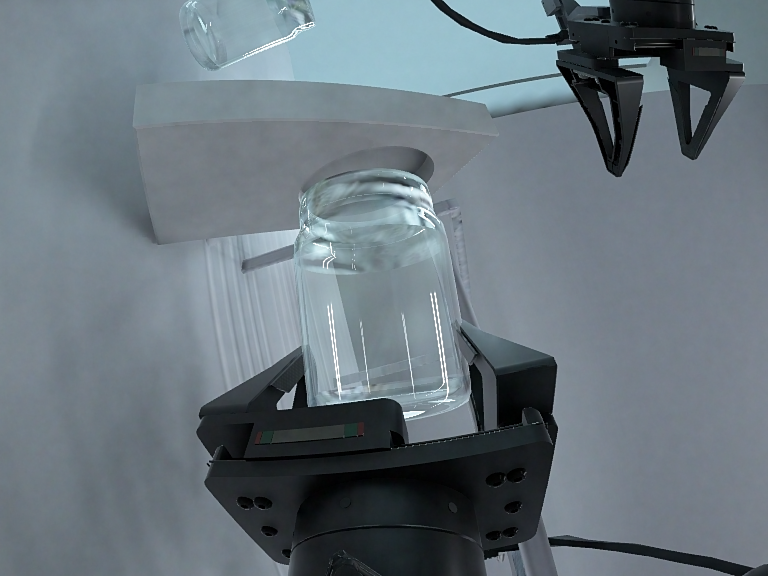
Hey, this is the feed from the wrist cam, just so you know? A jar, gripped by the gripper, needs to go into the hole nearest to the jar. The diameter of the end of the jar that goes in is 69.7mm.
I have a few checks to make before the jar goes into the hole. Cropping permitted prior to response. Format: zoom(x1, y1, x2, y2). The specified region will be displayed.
zoom(190, 40, 610, 460)
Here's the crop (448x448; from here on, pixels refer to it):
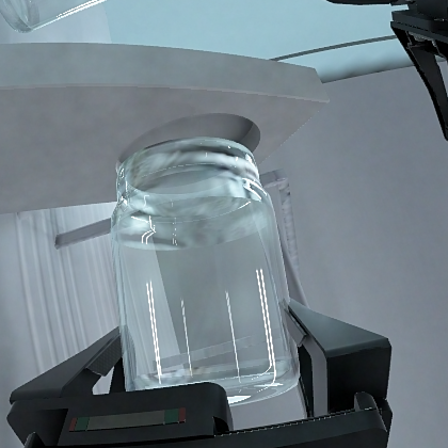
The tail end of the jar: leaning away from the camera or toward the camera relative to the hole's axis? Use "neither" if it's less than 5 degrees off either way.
neither
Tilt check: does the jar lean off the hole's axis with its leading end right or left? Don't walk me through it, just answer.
right
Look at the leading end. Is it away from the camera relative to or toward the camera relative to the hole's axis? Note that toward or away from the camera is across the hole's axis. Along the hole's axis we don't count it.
away
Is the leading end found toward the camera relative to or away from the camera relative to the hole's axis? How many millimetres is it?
away, 7.4 mm
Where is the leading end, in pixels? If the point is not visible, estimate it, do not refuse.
(186, 170)
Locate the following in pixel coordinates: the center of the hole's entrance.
(189, 155)
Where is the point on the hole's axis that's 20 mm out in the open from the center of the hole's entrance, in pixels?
(199, 192)
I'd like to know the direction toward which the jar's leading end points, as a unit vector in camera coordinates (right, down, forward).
[-0.13, -0.97, 0.21]
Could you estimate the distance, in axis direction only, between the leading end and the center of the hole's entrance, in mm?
4.0 mm
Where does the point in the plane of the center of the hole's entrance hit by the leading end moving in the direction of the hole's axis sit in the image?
(184, 163)
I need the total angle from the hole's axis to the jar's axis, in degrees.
7 degrees
